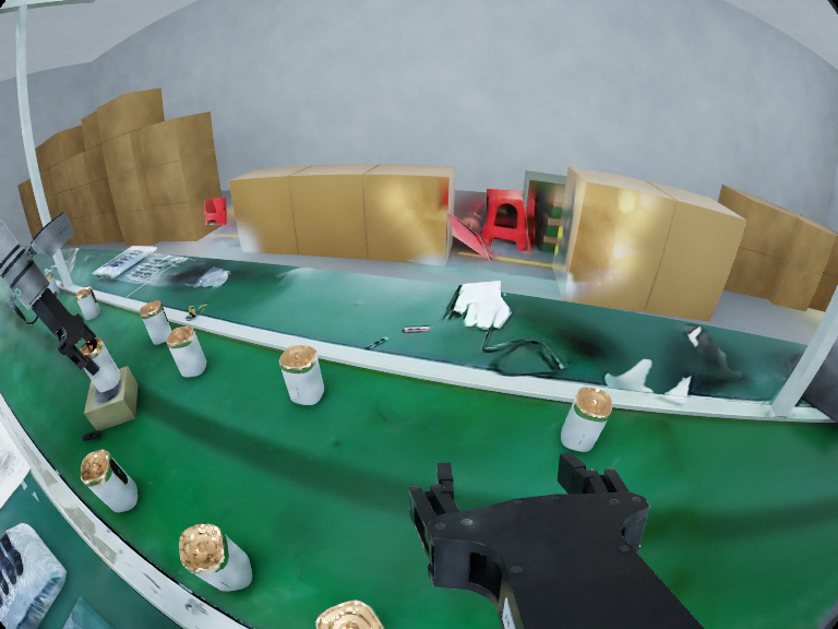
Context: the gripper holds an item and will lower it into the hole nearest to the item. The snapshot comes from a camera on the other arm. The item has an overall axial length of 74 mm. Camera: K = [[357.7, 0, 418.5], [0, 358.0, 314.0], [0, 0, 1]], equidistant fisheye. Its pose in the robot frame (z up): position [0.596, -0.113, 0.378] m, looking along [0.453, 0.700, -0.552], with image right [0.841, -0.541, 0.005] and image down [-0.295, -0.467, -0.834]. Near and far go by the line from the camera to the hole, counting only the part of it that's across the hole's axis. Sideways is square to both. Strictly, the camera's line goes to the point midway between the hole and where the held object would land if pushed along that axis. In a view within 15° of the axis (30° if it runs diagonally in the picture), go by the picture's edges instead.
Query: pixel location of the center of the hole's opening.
x=107, y=391
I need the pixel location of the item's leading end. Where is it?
x=109, y=381
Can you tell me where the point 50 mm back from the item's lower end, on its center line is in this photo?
x=95, y=359
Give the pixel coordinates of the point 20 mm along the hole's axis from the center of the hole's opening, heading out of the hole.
x=102, y=382
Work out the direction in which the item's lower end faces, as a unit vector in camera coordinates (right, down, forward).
[0.05, 0.83, 0.56]
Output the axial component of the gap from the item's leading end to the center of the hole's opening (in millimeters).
1.8 mm
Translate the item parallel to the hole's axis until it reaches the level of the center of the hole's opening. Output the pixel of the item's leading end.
x=110, y=382
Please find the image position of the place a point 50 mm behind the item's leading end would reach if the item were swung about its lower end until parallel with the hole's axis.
x=96, y=358
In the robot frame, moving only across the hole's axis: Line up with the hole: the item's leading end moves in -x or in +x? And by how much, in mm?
Can't tell exactly from this view: probably between 8.0 mm -x and 2.0 mm +x. I'd look again from closer, or from another side.
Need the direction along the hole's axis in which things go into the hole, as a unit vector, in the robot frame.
[0.00, 0.00, -1.00]
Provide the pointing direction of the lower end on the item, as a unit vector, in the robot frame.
[0.05, -0.02, -1.00]
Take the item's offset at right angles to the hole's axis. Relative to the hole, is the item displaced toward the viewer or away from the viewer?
Away from the viewer
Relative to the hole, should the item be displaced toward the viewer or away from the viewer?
Toward the viewer
